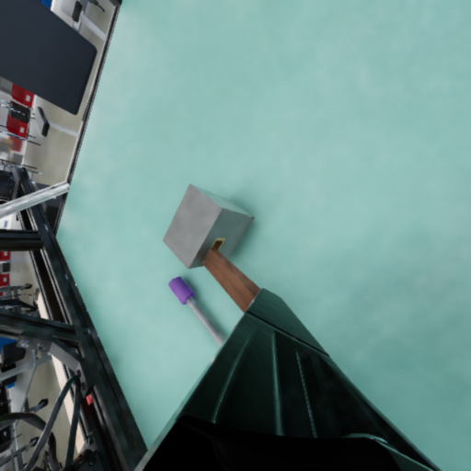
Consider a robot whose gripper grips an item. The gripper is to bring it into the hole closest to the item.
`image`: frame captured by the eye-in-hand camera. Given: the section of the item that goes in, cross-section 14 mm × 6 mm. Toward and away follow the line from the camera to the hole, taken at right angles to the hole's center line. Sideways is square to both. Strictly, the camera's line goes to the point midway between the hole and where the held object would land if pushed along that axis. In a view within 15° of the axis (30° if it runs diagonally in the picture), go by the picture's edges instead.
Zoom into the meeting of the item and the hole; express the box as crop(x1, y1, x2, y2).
crop(160, 230, 260, 330)
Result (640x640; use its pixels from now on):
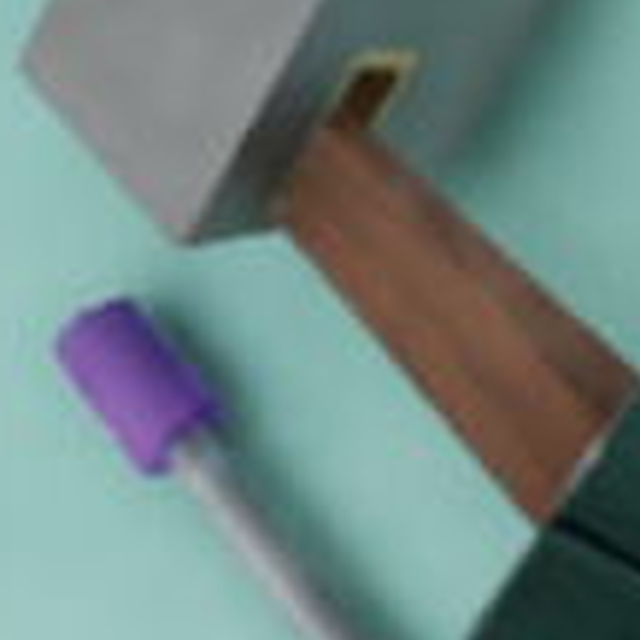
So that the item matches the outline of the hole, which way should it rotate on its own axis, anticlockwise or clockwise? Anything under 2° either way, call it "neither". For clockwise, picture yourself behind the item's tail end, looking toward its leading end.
Clockwise
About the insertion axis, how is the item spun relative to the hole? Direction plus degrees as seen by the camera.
CCW 14°
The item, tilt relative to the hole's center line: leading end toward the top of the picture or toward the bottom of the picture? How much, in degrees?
1° up
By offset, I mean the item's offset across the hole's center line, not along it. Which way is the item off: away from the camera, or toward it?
toward
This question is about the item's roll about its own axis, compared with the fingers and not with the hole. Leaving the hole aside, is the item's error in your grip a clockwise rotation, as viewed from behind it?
No
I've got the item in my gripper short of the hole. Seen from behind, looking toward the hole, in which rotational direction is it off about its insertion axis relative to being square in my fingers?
Counter-clockwise
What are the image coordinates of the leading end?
(308, 166)
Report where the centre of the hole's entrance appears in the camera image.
(343, 132)
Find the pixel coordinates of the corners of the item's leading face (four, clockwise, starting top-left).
(316, 113), (345, 105), (302, 215), (273, 225)
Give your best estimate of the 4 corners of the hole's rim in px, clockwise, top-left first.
(358, 67), (405, 67), (330, 191), (280, 199)
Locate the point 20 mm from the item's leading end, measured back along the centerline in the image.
(451, 312)
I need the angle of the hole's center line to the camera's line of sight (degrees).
63
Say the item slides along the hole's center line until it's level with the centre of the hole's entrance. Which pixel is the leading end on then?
(297, 155)
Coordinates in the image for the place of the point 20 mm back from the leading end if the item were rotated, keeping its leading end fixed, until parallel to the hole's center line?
(454, 310)
